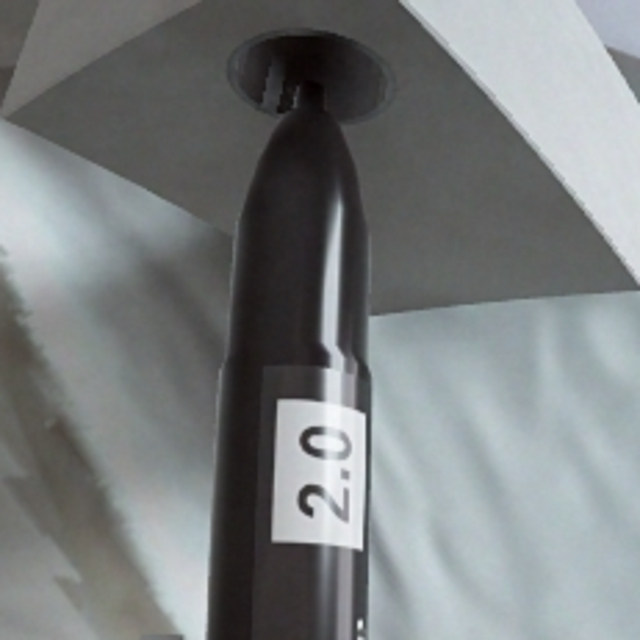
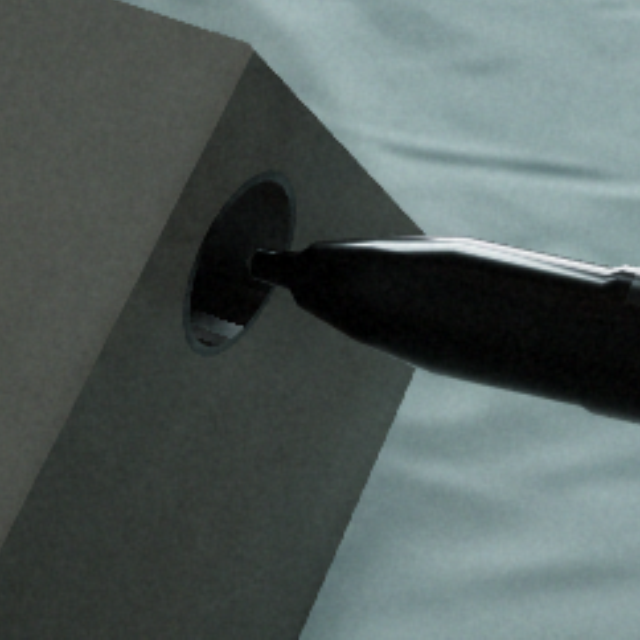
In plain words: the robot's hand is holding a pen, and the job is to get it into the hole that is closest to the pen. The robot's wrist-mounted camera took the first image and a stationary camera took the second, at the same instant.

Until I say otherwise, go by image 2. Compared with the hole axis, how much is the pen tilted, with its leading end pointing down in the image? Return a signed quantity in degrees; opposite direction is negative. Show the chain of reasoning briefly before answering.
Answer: Leading end at (245, 260)
30 mm back along its center line: (532, 322)
If it were straight, that would be at (519, 357)
The difference has a component of 37.6 px up in the image
At about 10.38 px/mm, that's 37.6 / 10.38 = 3.6 mm
Its tail end leans asin(3.6 / 30) = 7° that way, so its leading end points down in the image
=> 7
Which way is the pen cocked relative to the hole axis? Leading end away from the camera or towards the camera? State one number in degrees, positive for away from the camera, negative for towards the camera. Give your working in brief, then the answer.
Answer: If it were straight, the pen would be seen about 65° from end-on
It's seen about 67° from end-on
Its tail end leans 67 - 65 = 2° away from the camera, so its leading end points towards the camera
=> -2
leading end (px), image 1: (311, 81)
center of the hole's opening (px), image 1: (311, 81)
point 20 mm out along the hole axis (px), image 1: (283, 225)
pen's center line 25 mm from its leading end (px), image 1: (301, 262)
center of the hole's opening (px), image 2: (242, 263)
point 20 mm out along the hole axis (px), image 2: (423, 327)
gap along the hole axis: 0.3 mm
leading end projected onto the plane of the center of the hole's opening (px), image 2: (243, 259)
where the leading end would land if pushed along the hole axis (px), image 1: (311, 79)
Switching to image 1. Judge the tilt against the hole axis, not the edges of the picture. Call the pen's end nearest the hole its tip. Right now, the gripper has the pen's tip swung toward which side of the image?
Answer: Left
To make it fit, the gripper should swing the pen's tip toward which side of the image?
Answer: Right
